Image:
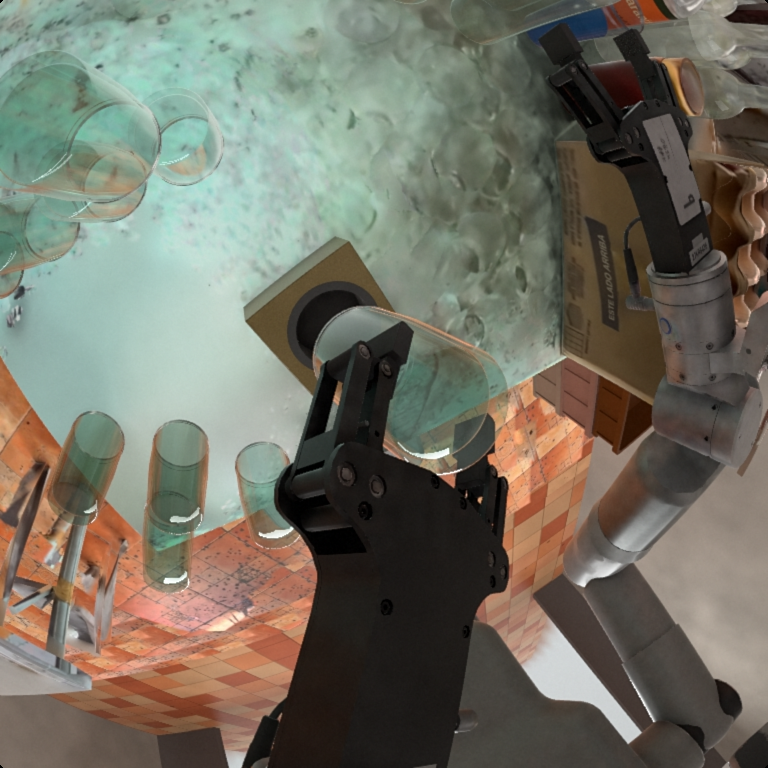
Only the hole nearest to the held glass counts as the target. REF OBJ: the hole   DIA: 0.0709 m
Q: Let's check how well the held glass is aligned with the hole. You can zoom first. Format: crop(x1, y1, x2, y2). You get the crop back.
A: crop(210, 180, 540, 510)
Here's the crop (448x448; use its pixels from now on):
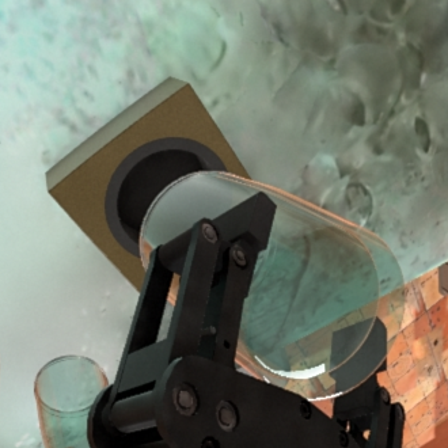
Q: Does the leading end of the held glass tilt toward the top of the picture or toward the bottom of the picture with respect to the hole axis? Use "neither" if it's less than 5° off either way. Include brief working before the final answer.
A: Leading end at [207, 240]
50 mm back along its center line: [249, 266]
If it were straight, that would be at [250, 290]
The difference has a component of 22.7 px toward the top of the picture
At about 2.32 px/mm, that's 22.7 / 2.32 = 9.8 mm
Its rear end leans asin(9.8 / 50) = 11° that way, so its leading end points toward the bottom of the picture
Answer: down
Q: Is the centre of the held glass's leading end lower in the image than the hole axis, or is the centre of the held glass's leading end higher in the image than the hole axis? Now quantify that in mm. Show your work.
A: Leading end at [207, 240], hole at [170, 202]
Gap along the axis ≈ 100.4 mm
Pushed straight in, it lands at [156, 180]
Its miss has a component of 23.0 px toward the top of the picture
Scale that way ≈ 1.46 px/mm
Offset = 23.0 / 1.46 = 15.8 mm
Answer: 15.8 mm higher
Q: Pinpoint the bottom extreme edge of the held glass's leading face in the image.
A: [213, 304]
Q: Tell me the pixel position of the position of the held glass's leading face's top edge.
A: [201, 171]
